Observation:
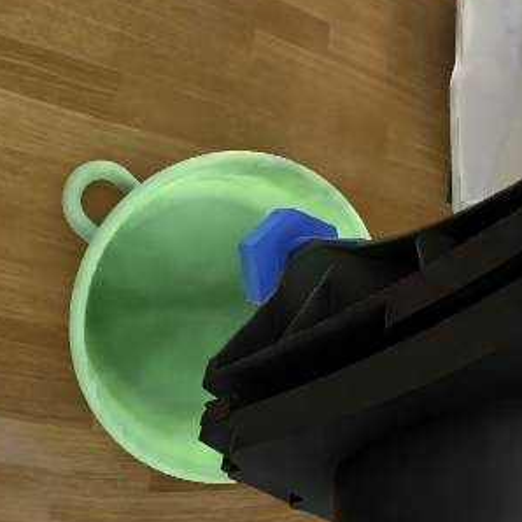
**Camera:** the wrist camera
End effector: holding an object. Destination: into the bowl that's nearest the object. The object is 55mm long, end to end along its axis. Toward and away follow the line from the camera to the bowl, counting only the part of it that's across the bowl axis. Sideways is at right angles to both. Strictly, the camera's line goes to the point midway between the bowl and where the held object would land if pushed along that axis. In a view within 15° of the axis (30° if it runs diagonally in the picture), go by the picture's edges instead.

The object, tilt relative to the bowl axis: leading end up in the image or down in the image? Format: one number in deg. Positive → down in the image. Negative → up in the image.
0
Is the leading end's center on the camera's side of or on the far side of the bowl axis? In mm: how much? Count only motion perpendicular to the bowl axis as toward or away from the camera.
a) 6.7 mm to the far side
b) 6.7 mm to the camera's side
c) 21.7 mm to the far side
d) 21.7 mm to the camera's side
a
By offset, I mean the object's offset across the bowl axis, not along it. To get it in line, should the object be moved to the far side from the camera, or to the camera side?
To the camera side, 6.7 mm.
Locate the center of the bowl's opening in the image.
(252, 328)
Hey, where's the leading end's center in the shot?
(284, 262)
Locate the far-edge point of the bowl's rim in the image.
(373, 350)
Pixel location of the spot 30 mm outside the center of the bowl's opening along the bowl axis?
(287, 342)
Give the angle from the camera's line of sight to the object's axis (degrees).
31
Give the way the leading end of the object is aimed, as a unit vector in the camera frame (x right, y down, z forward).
[-0.52, 0.15, 0.84]
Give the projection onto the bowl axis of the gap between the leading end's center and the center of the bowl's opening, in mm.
0.7
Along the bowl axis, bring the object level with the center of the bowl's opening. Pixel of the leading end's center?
(283, 262)
